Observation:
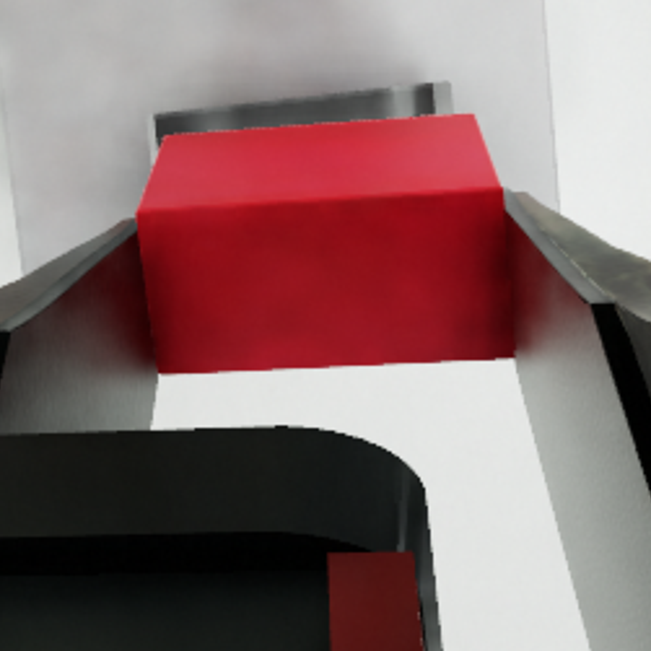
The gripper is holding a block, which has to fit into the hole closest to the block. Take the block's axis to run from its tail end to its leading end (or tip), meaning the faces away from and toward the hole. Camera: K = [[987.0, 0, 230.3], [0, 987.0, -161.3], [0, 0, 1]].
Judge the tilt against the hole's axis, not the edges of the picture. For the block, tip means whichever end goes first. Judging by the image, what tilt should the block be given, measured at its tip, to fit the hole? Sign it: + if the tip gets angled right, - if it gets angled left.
-8°
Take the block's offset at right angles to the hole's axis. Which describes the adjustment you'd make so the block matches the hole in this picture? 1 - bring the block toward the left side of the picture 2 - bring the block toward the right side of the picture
1
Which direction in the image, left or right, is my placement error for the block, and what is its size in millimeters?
Right, 2.0 mm
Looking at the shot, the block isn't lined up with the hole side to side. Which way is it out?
Right
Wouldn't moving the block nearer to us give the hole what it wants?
No
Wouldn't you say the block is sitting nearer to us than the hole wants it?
Yes
